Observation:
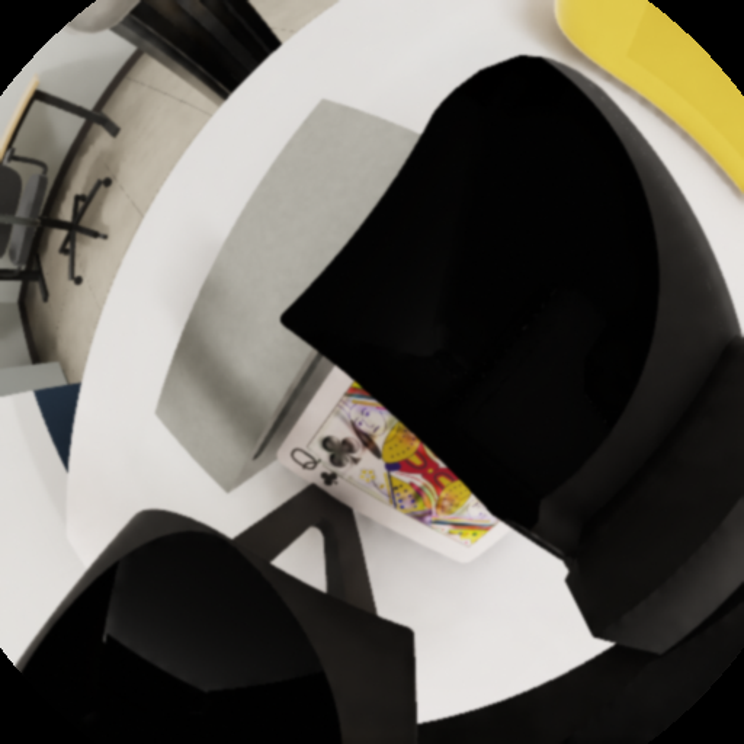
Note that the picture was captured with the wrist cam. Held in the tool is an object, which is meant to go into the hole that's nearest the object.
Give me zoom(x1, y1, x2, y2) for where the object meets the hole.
zoom(210, 250, 610, 650)
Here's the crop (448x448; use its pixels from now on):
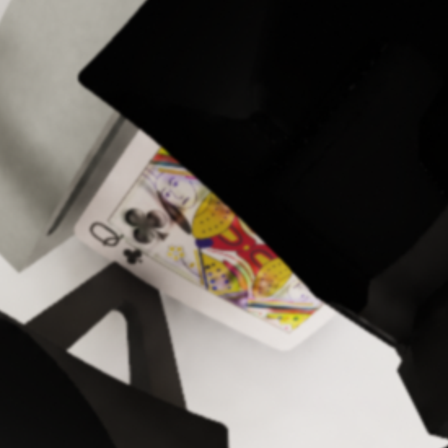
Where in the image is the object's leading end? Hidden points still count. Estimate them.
(117, 162)
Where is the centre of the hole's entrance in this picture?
(103, 149)
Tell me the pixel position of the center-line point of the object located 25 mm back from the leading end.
(197, 215)
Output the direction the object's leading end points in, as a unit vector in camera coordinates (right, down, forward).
[-0.82, -0.57, -0.10]
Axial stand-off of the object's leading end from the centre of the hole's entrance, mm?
3.5 mm
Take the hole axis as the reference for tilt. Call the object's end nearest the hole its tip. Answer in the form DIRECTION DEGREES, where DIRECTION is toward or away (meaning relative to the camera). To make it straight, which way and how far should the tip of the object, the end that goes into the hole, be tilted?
away 13
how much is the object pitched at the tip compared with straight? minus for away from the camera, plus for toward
+13°
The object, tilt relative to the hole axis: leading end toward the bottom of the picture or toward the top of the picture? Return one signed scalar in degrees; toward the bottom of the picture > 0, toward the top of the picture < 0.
5
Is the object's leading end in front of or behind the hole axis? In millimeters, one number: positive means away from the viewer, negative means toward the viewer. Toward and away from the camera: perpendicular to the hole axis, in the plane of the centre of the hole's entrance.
5.4
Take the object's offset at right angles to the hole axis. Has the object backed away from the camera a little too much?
Yes
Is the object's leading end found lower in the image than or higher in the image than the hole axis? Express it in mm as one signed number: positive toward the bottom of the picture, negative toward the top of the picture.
0.2
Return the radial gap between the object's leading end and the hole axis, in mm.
5.4 mm
